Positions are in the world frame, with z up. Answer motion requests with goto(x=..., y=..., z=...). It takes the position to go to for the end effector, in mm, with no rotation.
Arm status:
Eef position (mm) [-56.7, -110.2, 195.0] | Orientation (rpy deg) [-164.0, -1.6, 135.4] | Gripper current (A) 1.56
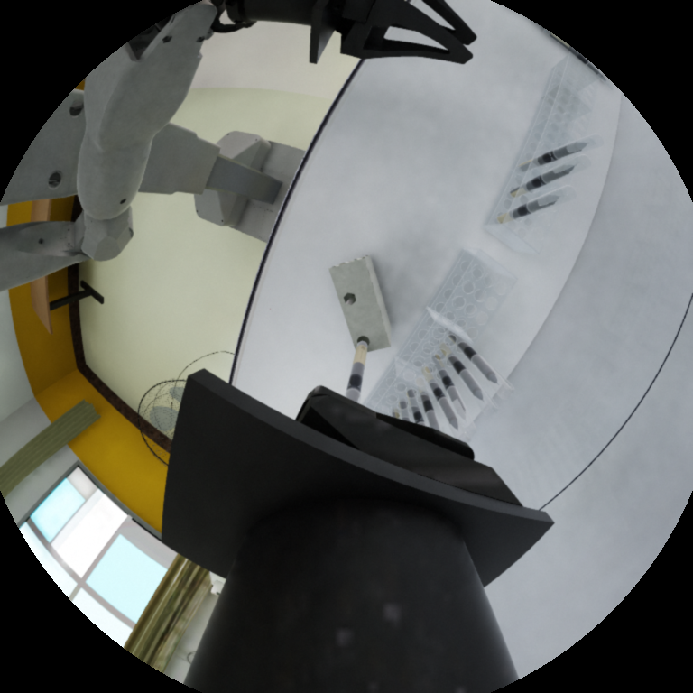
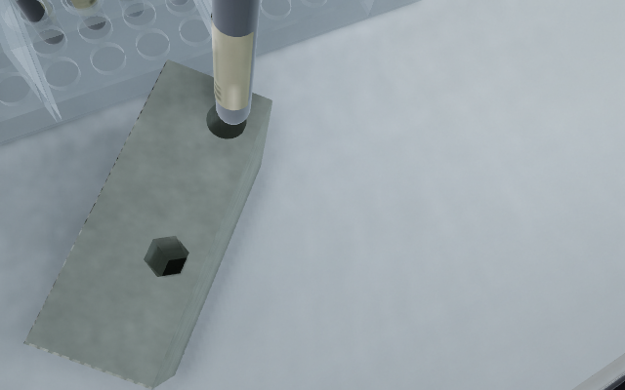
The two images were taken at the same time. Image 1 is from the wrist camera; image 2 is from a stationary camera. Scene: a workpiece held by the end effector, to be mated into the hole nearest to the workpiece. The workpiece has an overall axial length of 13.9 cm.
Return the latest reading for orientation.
[-164.0, -1.6, 135.4]
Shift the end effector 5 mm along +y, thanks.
goto(x=-56.7, y=-105.2, z=195.0)
